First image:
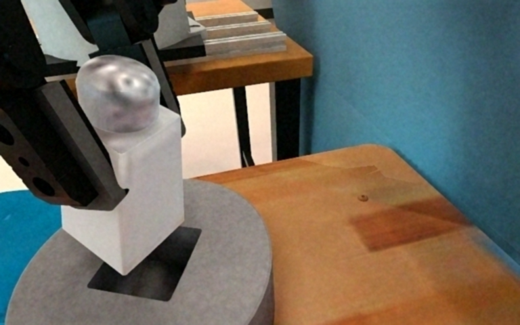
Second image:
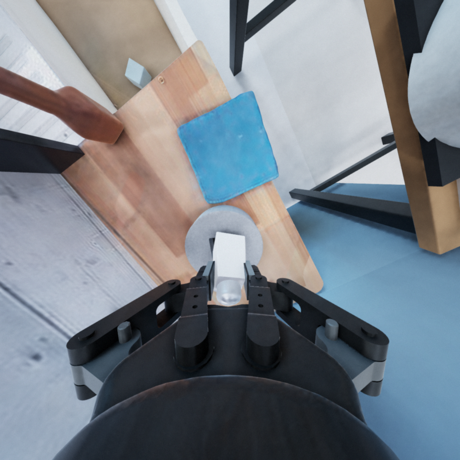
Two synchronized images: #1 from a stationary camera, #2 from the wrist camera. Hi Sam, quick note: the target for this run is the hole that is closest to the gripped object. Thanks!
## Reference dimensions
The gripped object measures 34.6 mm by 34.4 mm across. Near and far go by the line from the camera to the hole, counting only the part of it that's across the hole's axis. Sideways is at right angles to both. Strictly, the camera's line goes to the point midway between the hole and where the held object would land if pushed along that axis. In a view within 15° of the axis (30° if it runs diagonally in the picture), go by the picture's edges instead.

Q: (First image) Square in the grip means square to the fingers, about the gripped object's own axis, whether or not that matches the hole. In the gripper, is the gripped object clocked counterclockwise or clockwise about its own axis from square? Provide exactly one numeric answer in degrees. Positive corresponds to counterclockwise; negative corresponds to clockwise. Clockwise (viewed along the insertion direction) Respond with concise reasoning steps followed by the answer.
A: Across its leading end, its midline runs from (91,252) to (156,201)
Square in the fingers, that would run from (99,257) to (150,197)
So it's rolled about 12° clockwise
=> -12
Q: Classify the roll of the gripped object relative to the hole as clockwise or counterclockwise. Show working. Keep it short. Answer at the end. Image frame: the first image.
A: Across its leading end, its midline runs from (91,252) to (156,201)
Matched to the hole, that would run from (103,258) to (146,196)
So it's rolled about 18° clockwise
=> Clockwise
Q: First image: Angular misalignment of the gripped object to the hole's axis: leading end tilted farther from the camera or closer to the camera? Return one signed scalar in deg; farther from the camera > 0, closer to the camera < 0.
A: +14
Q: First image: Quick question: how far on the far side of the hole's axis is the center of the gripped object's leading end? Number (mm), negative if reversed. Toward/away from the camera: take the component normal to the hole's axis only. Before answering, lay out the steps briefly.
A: The first image: leading end at (127,224), hole at (149,255)
The second image: leading end at (228,244), hole at (224,249)
Let g be the gap along the axis, d the offset away from the first image's camera, and s the offset to the right in the first image
s ≈ -2.7 mm
In the first image it looks 16.1 mm out along the axis: 0.68 g + 0.74 d + 0.01 s = 16.1
In the second image it looks -6.5 mm out along the axis: 0.44 g - 0.75 d + 0.49 s = -6.5
Solving: g = 9.9 mm, d = 12.7 mm
=> +12.7
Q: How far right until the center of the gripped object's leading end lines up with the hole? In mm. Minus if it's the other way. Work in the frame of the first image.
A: +2.7
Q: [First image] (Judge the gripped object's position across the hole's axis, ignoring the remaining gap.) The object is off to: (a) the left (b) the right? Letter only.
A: a
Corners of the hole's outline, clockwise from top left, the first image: (133,220), (203,229), (169,302), (85,287)
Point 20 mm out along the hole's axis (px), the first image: (134,223)
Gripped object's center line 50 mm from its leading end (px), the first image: (121,132)
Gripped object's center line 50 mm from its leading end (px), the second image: (228,279)
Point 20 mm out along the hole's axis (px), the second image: (223,256)
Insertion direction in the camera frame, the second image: [0.00, -0.32, 0.95]
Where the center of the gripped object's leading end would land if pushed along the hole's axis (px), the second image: (228,241)
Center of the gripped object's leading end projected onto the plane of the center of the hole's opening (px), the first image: (134,239)
